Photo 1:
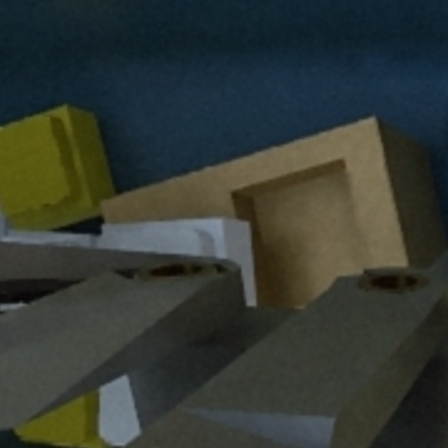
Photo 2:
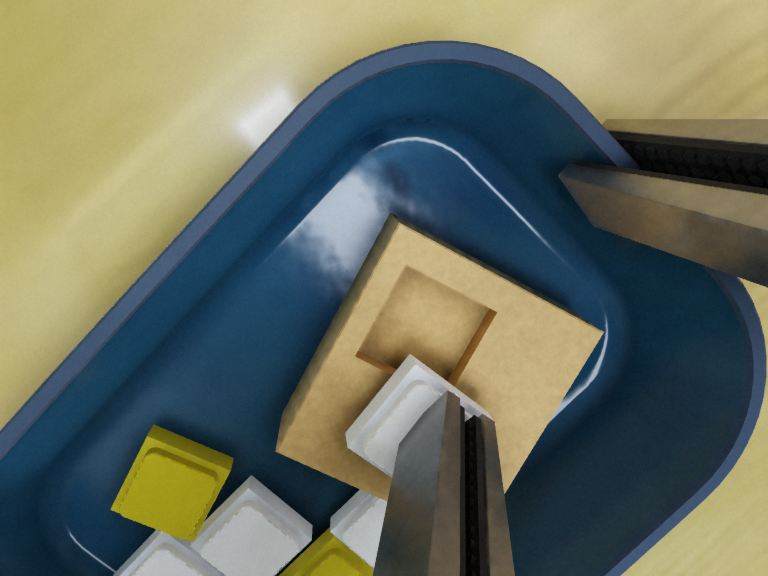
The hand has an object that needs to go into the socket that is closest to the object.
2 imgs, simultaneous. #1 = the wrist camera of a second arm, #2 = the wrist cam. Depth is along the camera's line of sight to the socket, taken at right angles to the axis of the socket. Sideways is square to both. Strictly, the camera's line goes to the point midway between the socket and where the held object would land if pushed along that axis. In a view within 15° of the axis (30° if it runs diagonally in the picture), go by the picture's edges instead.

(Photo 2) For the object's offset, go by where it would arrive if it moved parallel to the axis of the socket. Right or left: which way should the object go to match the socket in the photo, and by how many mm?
Right, 13 mm
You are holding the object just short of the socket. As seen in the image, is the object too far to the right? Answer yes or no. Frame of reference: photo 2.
No
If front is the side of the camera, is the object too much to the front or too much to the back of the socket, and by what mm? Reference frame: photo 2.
Too much to the back, 21 mm.
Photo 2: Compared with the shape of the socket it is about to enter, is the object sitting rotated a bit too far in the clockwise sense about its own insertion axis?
Yes
